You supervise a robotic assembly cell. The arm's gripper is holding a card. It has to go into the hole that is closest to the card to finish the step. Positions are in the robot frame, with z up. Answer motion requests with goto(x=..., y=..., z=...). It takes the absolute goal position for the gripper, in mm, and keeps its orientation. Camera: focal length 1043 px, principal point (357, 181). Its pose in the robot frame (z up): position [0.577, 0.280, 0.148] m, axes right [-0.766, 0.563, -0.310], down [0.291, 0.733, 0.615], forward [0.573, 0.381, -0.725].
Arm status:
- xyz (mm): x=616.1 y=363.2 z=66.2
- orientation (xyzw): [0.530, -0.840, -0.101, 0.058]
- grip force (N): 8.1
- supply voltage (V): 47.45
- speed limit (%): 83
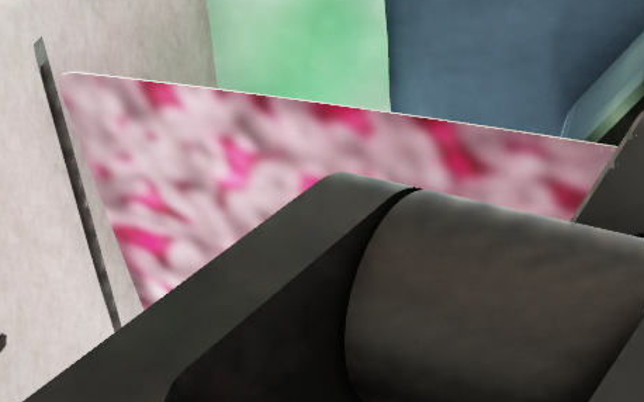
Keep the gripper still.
goto(x=616.1, y=363.2, z=66.2)
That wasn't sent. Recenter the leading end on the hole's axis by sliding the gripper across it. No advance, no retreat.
goto(x=616.7, y=364.2, z=65.0)
